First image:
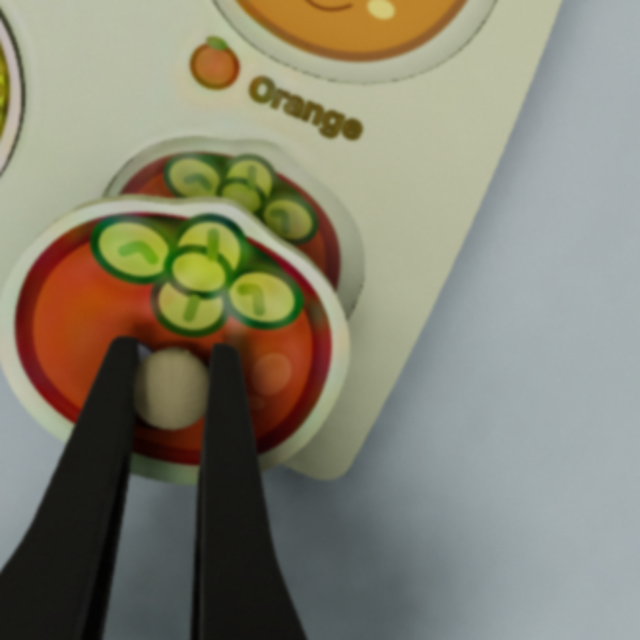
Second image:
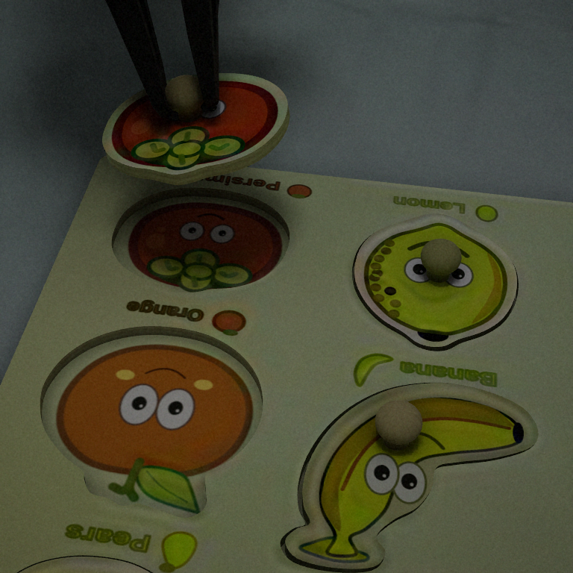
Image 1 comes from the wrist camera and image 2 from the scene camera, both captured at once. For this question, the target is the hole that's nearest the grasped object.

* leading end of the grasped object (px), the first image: (172, 339)
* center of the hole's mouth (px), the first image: (223, 260)
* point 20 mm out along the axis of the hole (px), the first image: (201, 291)
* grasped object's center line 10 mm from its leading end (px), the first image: (167, 367)
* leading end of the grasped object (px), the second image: (197, 130)
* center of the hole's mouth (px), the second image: (201, 236)
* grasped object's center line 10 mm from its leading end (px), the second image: (189, 102)
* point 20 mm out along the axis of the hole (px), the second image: (198, 186)
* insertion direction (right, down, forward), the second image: [-0.02, 0.71, 0.70]
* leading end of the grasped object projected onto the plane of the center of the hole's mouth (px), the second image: (201, 231)
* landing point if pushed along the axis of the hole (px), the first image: (220, 270)
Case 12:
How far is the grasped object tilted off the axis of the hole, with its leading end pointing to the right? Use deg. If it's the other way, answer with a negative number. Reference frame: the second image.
11
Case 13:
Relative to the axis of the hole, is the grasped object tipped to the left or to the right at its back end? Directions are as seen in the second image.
left
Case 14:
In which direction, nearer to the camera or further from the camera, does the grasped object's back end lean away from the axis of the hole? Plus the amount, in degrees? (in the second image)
1 degree further
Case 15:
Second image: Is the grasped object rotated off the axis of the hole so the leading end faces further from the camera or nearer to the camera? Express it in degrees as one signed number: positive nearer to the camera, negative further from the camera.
1
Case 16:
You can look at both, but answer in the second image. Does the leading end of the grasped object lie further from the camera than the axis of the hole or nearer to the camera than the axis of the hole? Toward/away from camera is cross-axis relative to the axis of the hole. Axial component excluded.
further
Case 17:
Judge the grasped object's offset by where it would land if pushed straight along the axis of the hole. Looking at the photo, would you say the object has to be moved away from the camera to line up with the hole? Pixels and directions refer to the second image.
No
